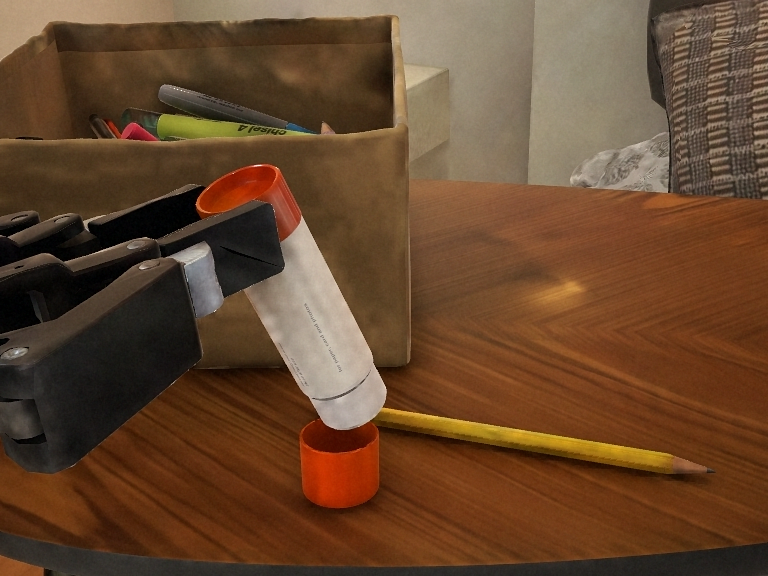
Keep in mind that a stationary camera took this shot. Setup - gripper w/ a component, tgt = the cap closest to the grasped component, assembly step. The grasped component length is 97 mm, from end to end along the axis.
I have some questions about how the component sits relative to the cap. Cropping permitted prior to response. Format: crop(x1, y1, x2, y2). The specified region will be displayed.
crop(200, 210, 540, 550)
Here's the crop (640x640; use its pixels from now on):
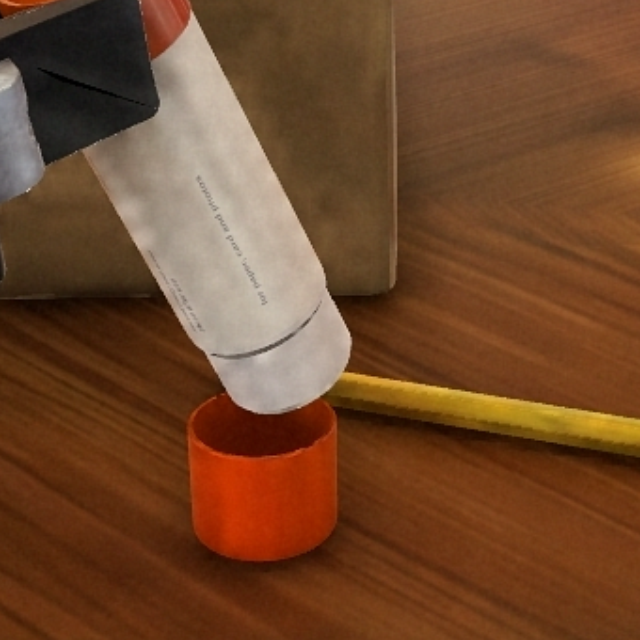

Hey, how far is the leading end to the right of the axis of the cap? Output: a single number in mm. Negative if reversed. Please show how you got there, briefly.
Leading end at (294, 373), cap at (261, 421)
Gap along the axis ≈ 8.9 mm
Pushed straight in, it lands at (296, 414)
Its miss has a component of 34.8 px to the right
Scale that way ≈ 5.39 px/mm
Offset = 34.8 / 5.39 = 6.5 mm
Answer: 6.5

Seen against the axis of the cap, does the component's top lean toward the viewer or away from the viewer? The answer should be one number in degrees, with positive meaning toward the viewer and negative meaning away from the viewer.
10

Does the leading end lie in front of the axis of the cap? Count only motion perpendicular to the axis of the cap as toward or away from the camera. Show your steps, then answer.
Leading end at (294, 373), cap at (261, 421)
Gap along the axis ≈ 8.9 mm
Pushed straight in, it lands at (296, 414)
Its miss has a component of 5.6 px away from the viewer
Scale that way ≈ 2.82 px/mm
Offset = 5.6 / 2.82 = 2.0 mm
Answer: no

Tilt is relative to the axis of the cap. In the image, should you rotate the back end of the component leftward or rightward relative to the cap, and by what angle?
Rightward, 21°

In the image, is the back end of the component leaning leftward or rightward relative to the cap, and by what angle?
Leftward, 21°

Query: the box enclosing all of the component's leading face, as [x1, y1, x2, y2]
[238, 329, 351, 418]

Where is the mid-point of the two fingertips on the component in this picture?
(72, 23)

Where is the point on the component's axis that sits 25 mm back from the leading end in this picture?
(240, 275)

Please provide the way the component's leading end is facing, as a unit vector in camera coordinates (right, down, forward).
[0.37, 0.75, 0.54]

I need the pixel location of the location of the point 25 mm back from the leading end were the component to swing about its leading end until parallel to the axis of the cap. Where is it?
(290, 252)
